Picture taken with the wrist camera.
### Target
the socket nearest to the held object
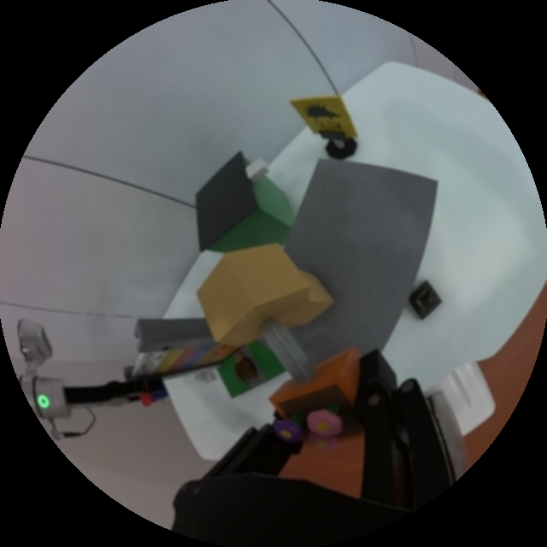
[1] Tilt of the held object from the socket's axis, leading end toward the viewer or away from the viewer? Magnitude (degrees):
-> Toward, 11°

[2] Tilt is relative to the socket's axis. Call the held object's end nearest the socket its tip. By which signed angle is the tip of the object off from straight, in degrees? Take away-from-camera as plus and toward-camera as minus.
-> -11°

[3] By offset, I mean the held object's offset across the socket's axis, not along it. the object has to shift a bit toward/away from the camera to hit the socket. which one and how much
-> away, 8.7 mm
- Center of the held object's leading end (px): (266, 320)
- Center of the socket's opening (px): (268, 321)
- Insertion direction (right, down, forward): [-0.50, -0.74, 0.46]
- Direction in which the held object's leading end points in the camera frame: [-0.56, -0.78, 0.27]
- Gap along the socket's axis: 1.7 mm
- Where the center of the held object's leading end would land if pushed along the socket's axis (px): (264, 317)
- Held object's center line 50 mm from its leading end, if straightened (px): (335, 427)
